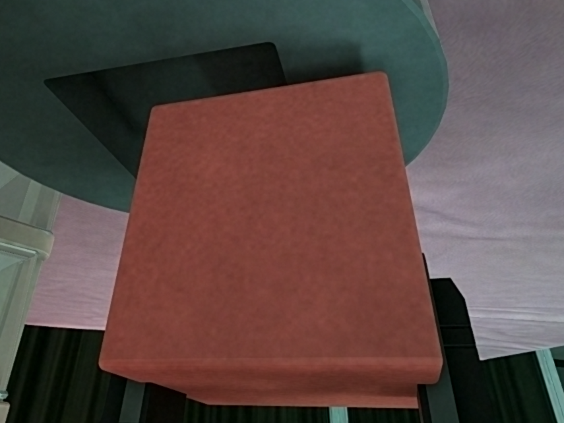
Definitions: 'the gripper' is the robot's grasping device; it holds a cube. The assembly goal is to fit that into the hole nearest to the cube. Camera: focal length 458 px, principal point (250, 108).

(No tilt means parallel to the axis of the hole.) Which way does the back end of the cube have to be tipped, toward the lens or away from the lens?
Away from the lens
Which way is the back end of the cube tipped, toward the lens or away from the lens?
Toward the lens
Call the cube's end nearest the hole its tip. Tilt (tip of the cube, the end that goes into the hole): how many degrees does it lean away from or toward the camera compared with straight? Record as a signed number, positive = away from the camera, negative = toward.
2°
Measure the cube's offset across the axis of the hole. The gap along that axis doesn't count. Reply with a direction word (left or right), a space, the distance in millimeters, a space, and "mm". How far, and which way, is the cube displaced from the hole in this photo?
right 32.5 mm
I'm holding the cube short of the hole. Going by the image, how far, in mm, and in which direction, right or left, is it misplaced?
32.5 mm, right
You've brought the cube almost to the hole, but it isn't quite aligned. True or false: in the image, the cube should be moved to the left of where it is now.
True
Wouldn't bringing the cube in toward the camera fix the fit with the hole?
No
